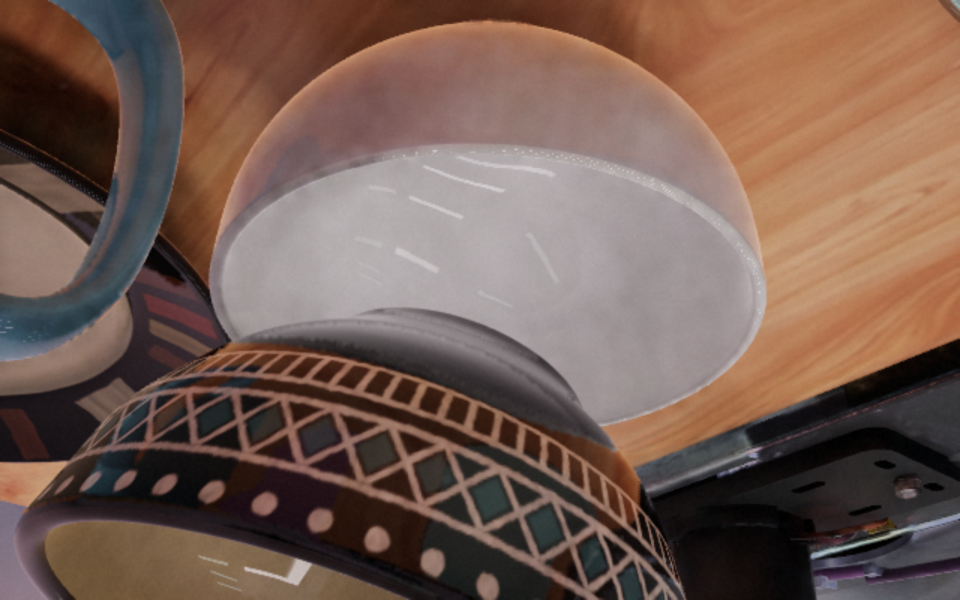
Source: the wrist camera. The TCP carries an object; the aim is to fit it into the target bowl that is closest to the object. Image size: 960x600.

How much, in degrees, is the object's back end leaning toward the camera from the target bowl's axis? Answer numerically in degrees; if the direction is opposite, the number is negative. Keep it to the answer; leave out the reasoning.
5

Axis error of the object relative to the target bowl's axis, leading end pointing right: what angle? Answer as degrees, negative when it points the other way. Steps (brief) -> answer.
Leading end at (454, 393)
30 mm back along its center line: (401, 528)
If it were straight, that would be at (446, 542)
The difference has a component of 45.0 px left
At about 5.55 px/mm, that's 45.0 / 5.55 = 8.1 mm
Its back end leans asin(8.1 / 30) = 16° that way, so its leading end points right
=> 16

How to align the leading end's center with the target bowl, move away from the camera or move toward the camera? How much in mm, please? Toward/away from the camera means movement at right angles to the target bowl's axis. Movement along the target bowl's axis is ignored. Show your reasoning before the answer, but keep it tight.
Leading end at (454, 393), target bowl at (485, 324)
Gap along the axis ≈ 21.9 mm
Pushed straight in, it lands at (459, 298)
Its miss has a component of 24.6 px toward the camera
Scale that way ≈ 2.44 px/mm
Offset = 24.6 / 2.44 = 10.1 mm
=> Away, 10.1 mm
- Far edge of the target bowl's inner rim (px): (478, 433)
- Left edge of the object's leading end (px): (325, 356)
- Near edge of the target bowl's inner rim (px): (496, 155)
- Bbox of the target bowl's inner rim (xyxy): [222, 157, 752, 433]
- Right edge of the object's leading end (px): (588, 432)
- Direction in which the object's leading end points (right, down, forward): [0.30, -0.75, 0.58]
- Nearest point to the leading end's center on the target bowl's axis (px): (482, 416)
